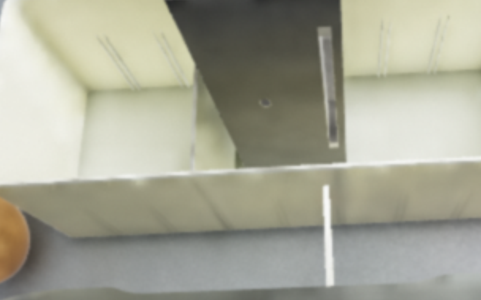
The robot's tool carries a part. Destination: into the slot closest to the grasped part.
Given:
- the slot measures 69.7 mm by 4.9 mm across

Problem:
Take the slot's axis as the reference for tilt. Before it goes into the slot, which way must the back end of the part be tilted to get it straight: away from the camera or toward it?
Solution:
The back end must be tilted 5.3° away from the camera.
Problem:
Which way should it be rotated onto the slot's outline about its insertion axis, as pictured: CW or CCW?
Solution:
CCW
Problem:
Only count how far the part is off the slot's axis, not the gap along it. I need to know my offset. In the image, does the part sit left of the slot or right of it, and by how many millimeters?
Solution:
Left of it, 3.3 mm
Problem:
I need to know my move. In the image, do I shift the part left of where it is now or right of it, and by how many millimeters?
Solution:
Right of it, 3.3 mm
